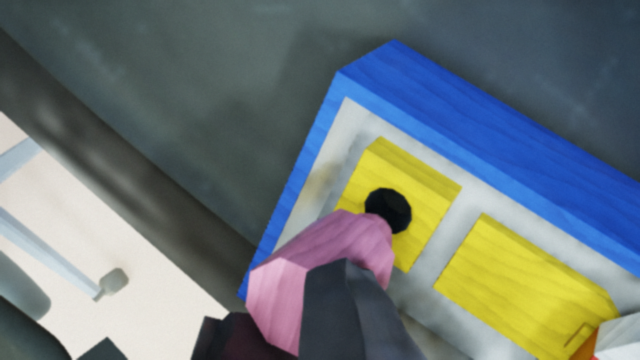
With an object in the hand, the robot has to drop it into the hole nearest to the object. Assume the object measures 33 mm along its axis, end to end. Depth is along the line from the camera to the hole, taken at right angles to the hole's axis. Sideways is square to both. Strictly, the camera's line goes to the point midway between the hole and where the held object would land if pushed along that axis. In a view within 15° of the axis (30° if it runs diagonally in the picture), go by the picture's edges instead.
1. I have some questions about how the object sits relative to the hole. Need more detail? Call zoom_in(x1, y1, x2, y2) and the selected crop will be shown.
zoom_in(310, 100, 500, 290)
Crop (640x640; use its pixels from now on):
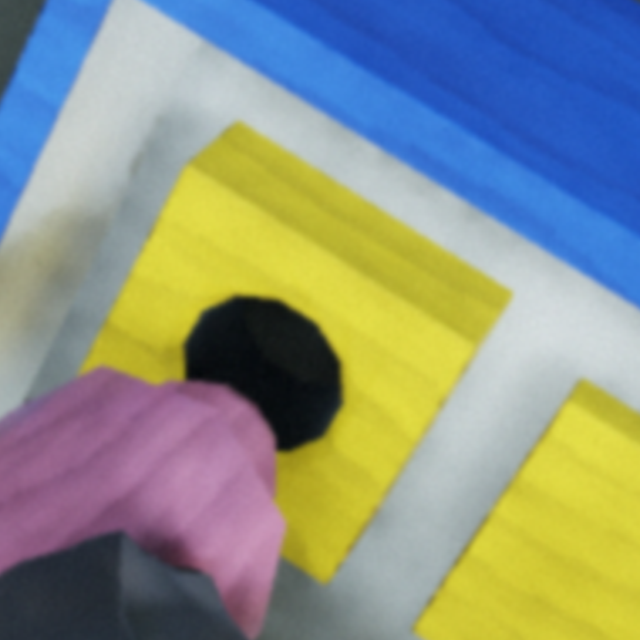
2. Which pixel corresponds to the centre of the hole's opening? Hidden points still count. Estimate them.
(256, 380)
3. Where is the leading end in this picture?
(216, 442)
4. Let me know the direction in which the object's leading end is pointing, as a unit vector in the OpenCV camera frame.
[0.47, -0.32, 0.82]
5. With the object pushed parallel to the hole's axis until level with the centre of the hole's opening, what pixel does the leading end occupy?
(309, 336)
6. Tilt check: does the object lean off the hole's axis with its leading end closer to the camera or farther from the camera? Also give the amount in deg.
1° farther
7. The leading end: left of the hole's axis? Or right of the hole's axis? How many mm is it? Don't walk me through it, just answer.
0.7 mm right
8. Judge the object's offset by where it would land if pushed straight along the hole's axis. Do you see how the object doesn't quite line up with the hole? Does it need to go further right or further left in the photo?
It needs to go further left.
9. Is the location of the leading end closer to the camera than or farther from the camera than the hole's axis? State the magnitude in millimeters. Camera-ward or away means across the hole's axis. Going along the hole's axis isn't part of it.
5.2 mm closer
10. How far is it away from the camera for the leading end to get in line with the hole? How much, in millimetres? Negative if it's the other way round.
5.2
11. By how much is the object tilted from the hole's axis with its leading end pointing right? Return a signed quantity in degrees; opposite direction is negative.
3
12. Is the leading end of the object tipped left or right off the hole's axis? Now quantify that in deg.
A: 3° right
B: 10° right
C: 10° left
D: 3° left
A
